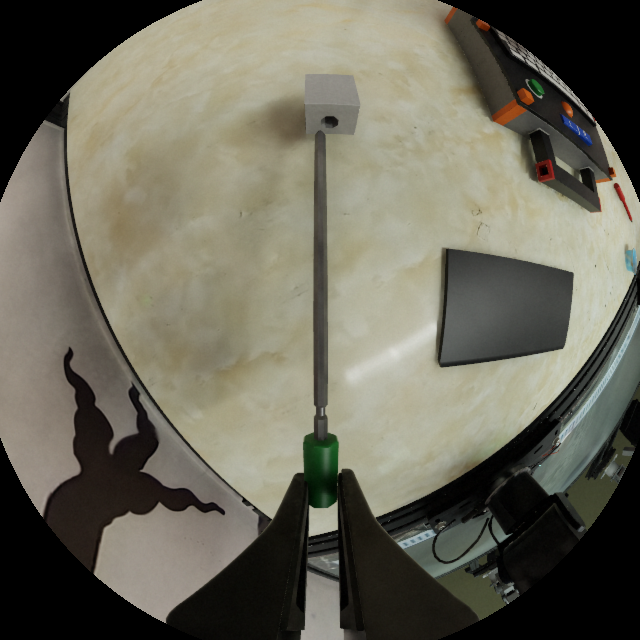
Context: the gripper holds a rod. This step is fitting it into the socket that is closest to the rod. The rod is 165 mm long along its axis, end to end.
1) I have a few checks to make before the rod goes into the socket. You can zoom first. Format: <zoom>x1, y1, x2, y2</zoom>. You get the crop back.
<zoom>260, 70, 360, 170</zoom>
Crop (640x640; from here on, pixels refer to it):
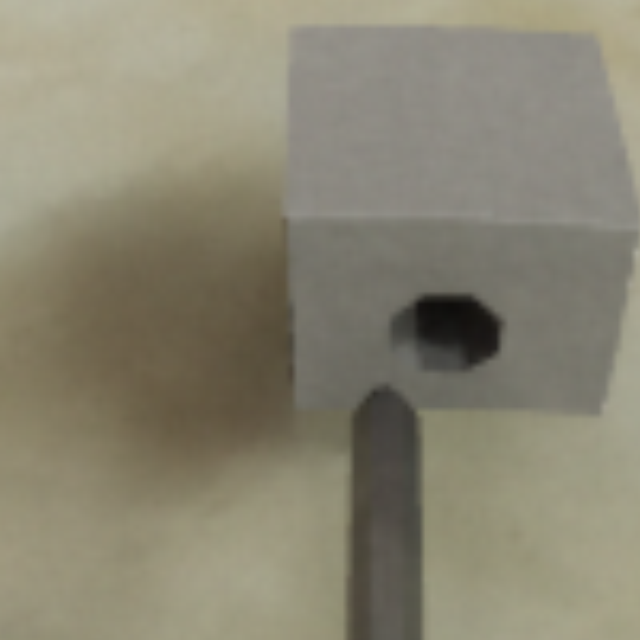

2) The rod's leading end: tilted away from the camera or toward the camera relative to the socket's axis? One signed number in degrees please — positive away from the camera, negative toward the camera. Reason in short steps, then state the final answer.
If it were straight, the rod would be seen about 42° from end-on
It's seen about 41° from end-on
Its rear end leans 42 - 41 = 1° toward the camera, so its leading end points away from the camera
=> 1

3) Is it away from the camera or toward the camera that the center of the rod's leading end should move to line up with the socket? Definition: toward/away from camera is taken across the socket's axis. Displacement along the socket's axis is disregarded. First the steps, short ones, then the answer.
Leading end at (384, 393), socket at (445, 334)
Gap along the axis ≈ 5.7 mm
Pushed straight in, it lands at (382, 348)
Its miss has a component of 11.4 px away from the camera
Scale that way ≈ 8.98 px/mm
Offset = 11.4 / 8.98 = 1.3 mm
=> toward
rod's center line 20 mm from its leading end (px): (385, 573)
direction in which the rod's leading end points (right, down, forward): [0.00, -1.00, 0.05]
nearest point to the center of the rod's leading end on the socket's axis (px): (448, 379)
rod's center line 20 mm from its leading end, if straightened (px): (391, 576)
